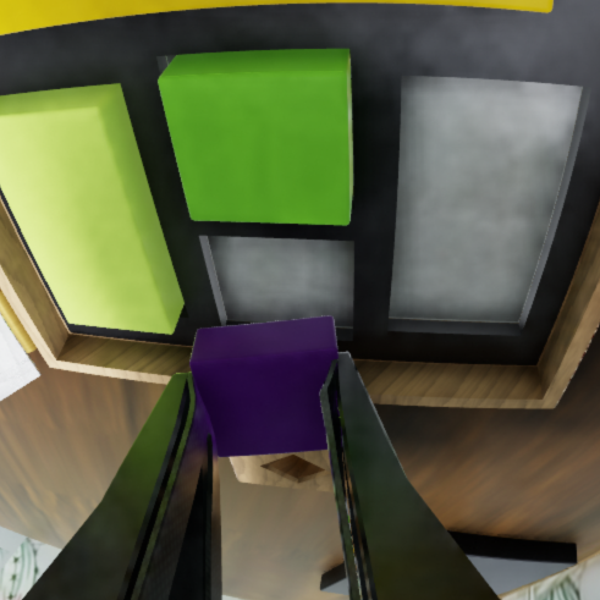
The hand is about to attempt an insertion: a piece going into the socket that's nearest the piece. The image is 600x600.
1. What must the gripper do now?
Tilt the piece's back end 6 degrees left and 16 degrees away from the camera, pivoting on its leading end. Twist it 4 degrees clockwise, as seen from its back end. Move the piece 2 mm left and 13 mm toward the camera. Then slide it straight in.
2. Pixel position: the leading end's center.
(273, 372)
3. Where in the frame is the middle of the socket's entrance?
(281, 292)
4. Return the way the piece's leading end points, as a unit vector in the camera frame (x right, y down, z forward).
[0.05, -0.47, 0.88]
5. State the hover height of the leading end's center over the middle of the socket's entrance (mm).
11
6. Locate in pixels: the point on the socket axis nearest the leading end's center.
(271, 335)
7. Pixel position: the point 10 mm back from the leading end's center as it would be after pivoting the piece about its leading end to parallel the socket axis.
(264, 413)
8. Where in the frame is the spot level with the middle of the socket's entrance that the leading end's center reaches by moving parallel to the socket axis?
(281, 330)
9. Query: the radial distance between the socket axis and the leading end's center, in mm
13
